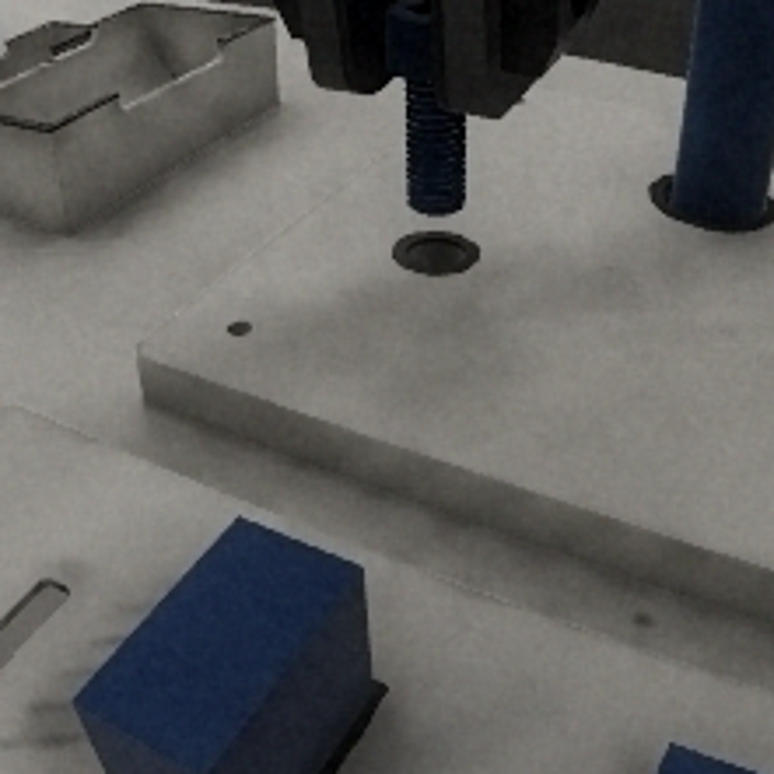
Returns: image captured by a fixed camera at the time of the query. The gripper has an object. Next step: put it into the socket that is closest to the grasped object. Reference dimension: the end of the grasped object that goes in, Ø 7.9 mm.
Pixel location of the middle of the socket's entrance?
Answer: (436, 252)
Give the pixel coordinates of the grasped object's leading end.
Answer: (436, 204)
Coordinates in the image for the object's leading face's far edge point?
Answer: (436, 190)
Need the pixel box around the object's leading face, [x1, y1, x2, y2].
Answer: [407, 191, 465, 218]
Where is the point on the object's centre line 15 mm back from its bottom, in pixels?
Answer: (435, 102)
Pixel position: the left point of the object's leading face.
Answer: (406, 204)
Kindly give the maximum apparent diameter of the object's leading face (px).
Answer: 58 px
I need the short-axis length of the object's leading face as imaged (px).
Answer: 27 px
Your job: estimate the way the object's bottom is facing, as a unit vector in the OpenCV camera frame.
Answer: [-0.02, 0.78, 0.62]
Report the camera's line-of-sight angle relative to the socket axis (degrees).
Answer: 60°
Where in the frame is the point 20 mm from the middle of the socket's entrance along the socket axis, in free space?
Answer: (437, 123)
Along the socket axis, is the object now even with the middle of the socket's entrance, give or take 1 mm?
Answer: no
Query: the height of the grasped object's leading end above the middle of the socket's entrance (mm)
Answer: 9.8 mm
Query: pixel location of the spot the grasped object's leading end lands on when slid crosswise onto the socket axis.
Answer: (436, 191)
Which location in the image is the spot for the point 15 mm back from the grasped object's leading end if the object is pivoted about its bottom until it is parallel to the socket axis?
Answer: (437, 101)
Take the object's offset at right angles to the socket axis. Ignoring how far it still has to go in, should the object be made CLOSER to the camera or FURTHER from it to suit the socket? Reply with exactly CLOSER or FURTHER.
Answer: FURTHER
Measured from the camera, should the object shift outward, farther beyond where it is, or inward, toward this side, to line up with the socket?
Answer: Outward
